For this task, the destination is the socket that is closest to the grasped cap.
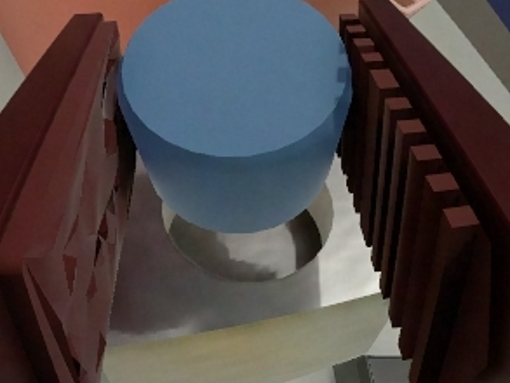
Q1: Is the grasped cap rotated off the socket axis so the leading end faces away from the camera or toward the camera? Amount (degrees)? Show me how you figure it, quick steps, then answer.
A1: If it were straight, the grasped cap would be seen about 38° from end-on
It's seen about 32° from end-on
Its back end leans 38 - 32 = 6° toward the camera, so its leading end points away from the camera
So: Away, 6 degrees
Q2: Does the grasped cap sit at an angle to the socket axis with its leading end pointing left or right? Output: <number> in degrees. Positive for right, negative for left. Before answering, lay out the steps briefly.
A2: Leading end at (238, 156)
20 mm back along its center line: (234, 65)
If it were straight, that would be at (246, 52)
The difference has a component of 10.4 px left
At about 8.55 px/mm, that's 10.4 / 8.55 = 1.2 mm
Its back end leans asin(1.2 / 20) = 3° that way, so its leading end points right
So: 3
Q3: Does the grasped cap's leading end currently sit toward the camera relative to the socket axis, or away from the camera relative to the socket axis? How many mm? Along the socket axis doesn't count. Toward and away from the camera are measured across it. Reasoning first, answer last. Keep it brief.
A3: Leading end at (238, 156), socket at (248, 205)
Gap along the axis ≈ 14.7 mm
Pushed straight in, it lands at (235, 212)
Its miss has a component of 7.5 px toward the camera
Scale that way ≈ 5.12 px/mm
Offset = 7.5 / 5.12 = 1.5 mm
So: Toward, 1.5 mm
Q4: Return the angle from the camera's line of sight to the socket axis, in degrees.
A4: 33 degrees
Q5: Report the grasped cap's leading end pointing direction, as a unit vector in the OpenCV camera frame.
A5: [-0.02, 0.68, 0.73]
